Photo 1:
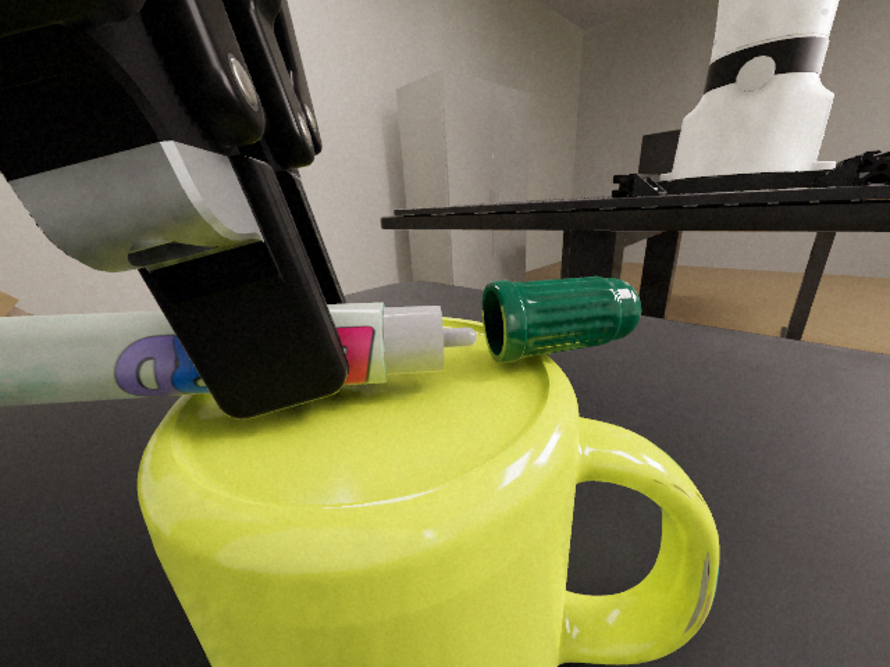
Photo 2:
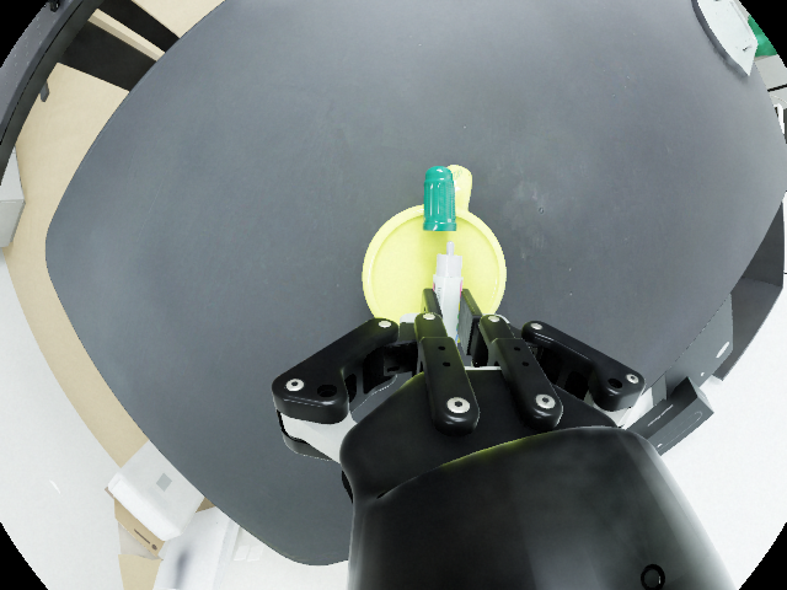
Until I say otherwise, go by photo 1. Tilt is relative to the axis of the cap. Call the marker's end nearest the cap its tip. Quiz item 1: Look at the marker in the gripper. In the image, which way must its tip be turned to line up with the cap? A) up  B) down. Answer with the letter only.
A

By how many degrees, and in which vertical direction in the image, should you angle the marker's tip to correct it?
4° up

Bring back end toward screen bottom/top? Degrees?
Toward screen bottom, 4°

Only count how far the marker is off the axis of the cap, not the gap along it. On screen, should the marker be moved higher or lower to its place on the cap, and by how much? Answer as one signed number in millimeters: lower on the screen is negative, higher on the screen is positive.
+3 mm

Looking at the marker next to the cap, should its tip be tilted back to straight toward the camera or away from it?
Its tip should be tilted back away from the camera.

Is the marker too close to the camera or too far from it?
Too close

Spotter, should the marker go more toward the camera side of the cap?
No

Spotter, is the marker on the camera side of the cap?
Yes
